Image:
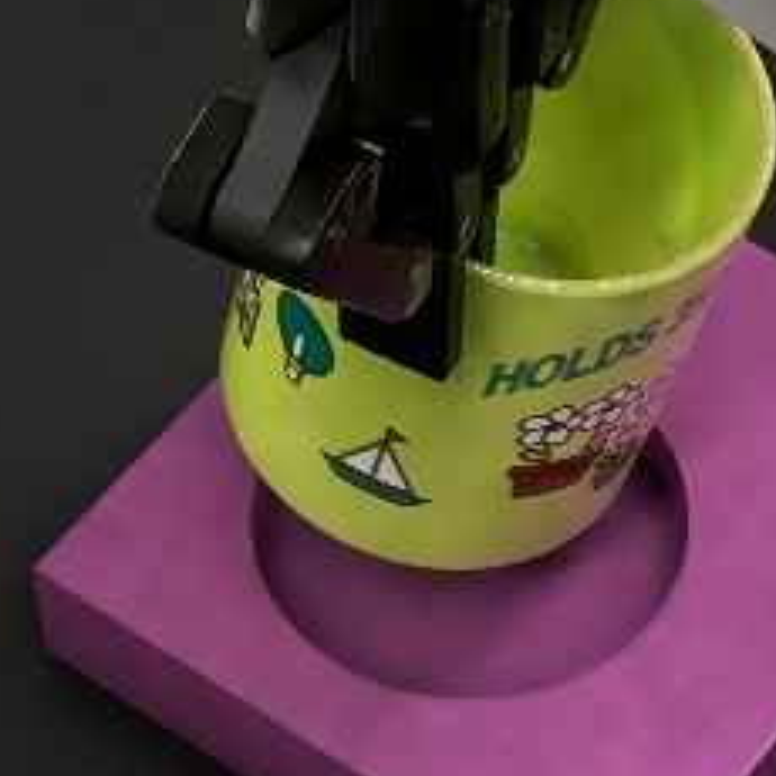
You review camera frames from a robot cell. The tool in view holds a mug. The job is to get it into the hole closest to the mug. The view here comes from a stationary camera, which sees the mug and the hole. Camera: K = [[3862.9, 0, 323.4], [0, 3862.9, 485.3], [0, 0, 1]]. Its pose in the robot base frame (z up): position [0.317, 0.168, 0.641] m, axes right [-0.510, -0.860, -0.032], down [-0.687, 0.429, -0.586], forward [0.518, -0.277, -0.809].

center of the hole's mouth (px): (469, 513)
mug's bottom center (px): (430, 389)
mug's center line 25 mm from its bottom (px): (457, 318)
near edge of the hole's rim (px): (471, 699)
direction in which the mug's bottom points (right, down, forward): [-0.18, 0.52, 0.83]
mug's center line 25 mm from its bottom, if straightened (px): (429, 310)
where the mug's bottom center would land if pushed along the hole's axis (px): (430, 421)
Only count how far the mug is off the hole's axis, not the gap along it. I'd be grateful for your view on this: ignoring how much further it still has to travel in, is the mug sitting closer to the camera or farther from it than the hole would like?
farther
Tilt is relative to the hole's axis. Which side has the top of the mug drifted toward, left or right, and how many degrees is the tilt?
Right, 12.4°
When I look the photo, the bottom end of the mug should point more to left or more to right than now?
right
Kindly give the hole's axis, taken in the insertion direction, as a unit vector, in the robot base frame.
[0.00, 0.00, -1.00]
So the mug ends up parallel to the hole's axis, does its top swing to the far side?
yes
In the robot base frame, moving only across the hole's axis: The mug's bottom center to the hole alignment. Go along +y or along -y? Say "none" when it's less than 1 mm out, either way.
+y
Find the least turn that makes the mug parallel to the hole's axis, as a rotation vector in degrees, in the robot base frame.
[-9, 9, 0]
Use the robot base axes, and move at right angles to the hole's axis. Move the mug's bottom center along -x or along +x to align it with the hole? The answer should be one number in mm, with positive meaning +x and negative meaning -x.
-23.2
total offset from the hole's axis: 23.8 mm
